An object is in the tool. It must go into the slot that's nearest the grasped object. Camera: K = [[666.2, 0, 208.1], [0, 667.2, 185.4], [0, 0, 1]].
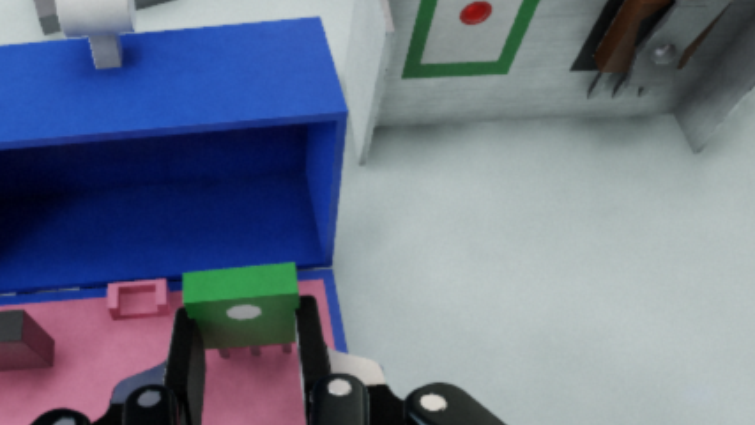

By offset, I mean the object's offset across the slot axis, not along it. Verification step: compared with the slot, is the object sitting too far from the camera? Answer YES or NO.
NO
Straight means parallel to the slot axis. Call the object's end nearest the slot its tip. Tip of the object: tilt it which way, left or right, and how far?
5° to the left
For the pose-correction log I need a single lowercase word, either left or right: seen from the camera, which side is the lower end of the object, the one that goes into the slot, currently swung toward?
right
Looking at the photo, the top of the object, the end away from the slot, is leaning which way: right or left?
left
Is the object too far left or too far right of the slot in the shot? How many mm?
Left, 3 mm
